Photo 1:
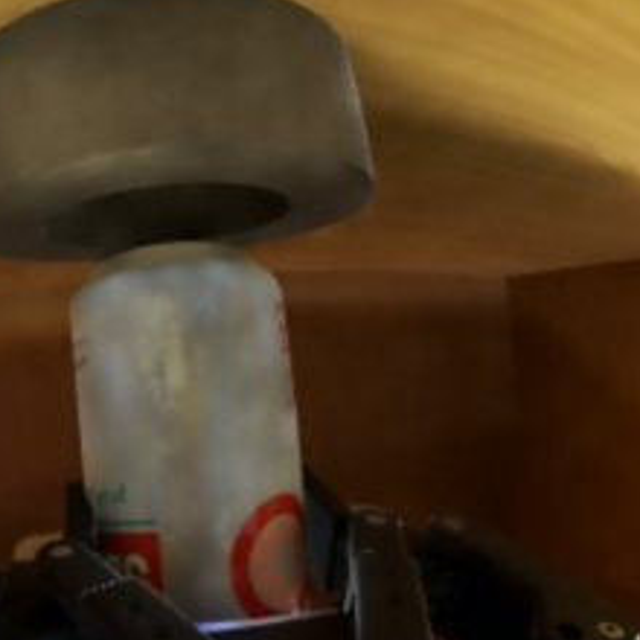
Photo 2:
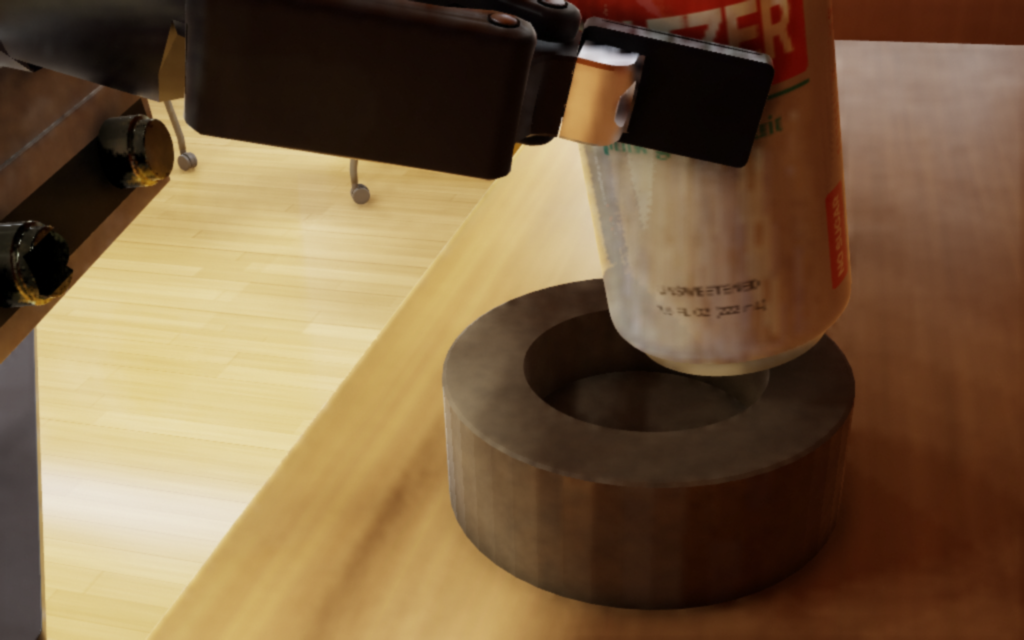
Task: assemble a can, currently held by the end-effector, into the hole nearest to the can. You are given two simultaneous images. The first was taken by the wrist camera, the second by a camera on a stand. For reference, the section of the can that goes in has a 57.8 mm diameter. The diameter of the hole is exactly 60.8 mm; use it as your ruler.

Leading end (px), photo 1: (172, 271)
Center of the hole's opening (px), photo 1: (167, 220)
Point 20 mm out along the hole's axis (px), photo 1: (177, 299)
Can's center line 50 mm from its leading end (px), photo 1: (190, 450)
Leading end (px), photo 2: (732, 326)
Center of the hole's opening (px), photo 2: (645, 364)
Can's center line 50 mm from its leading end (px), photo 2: (706, 136)
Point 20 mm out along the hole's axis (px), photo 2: (647, 292)
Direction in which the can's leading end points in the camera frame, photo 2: [0.20, 0.86, 0.47]
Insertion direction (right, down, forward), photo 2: [0.03, 0.88, 0.47]
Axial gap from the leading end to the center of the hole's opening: 0.99 cm
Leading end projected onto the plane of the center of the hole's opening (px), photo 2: (729, 361)
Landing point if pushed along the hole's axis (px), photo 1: (167, 237)
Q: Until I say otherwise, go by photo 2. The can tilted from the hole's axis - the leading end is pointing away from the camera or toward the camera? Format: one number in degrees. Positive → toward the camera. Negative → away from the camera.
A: -2
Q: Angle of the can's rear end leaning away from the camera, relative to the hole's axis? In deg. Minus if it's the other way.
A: -2
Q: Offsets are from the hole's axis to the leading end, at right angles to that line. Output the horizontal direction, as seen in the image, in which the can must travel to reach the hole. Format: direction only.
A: left
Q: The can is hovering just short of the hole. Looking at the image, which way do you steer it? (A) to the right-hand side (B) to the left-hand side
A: B
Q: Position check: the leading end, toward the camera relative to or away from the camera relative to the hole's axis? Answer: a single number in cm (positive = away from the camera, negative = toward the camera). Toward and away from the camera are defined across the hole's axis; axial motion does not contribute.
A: 0.39
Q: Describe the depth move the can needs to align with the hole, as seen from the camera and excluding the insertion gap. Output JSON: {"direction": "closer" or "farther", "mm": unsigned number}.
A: {"direction": "closer", "mm": 3.9}
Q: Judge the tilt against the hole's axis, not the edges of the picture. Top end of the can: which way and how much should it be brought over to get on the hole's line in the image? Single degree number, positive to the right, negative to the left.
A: 10°
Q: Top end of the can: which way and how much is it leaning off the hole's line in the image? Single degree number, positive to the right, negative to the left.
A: -10°
